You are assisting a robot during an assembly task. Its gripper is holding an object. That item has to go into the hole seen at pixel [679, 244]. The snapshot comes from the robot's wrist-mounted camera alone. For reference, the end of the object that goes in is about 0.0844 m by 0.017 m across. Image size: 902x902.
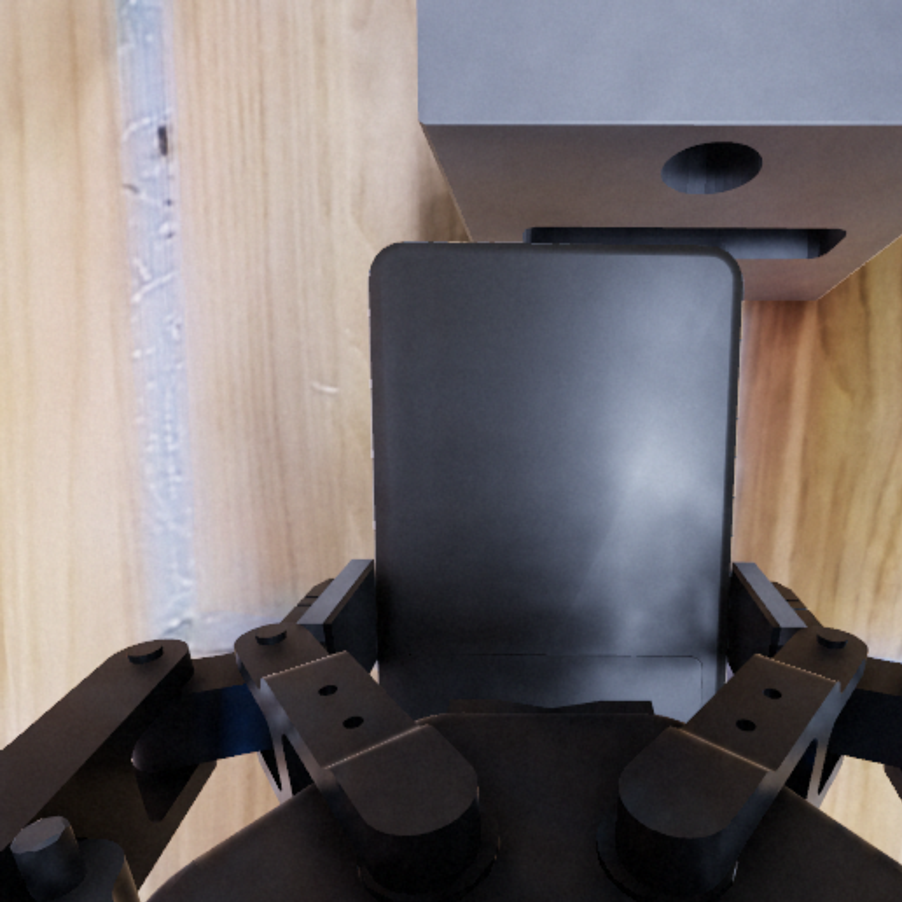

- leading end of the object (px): (556, 251)
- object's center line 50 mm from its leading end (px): (554, 471)
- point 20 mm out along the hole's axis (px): (676, 317)
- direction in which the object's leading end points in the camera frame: [0.01, -0.99, -0.11]
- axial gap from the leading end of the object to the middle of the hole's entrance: 15.7 mm
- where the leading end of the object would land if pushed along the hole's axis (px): (557, 178)
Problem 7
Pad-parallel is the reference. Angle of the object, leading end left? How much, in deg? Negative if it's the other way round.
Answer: 0
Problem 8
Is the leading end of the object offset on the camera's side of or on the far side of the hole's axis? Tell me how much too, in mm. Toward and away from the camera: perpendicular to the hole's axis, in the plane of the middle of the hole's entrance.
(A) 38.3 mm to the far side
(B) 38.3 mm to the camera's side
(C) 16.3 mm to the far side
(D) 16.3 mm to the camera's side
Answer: B
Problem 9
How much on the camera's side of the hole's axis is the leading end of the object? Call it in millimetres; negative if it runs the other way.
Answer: 38.3
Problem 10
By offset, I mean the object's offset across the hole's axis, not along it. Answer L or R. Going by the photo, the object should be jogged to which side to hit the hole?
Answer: R
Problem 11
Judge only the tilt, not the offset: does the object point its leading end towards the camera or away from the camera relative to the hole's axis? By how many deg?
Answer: away, 1 deg
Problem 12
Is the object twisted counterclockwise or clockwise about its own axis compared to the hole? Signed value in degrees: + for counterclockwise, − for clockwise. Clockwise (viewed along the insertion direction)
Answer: -2
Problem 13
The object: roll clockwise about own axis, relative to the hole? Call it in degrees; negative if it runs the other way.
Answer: 2
